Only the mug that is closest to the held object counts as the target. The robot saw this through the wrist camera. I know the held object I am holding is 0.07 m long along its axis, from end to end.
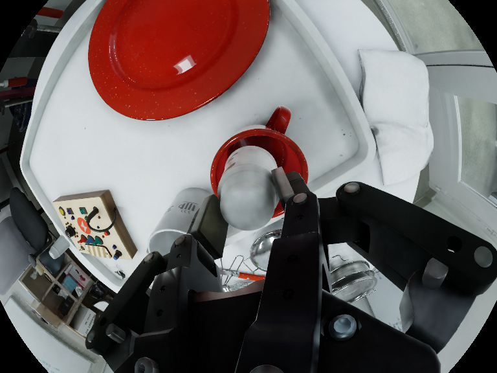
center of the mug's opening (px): [259, 179]
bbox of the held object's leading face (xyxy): [224, 145, 277, 195]
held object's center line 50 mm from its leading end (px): [248, 195]
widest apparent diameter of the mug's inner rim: 89 px
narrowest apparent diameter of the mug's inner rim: 82 px
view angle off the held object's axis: 17 degrees
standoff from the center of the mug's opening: 5.5 mm
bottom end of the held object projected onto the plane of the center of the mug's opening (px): [251, 169]
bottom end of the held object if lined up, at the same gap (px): [260, 182]

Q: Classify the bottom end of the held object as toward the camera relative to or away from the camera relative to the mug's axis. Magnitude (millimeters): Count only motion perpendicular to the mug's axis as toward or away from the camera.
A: toward, 10.7 mm

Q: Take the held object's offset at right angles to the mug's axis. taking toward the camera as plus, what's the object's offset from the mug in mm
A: +10.7 mm

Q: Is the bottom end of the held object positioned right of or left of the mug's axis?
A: left

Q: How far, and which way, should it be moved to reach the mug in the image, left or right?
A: 7.3 mm right

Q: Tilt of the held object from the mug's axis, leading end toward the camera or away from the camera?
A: away

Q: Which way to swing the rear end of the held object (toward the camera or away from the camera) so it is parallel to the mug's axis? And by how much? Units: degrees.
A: away, 4 degrees
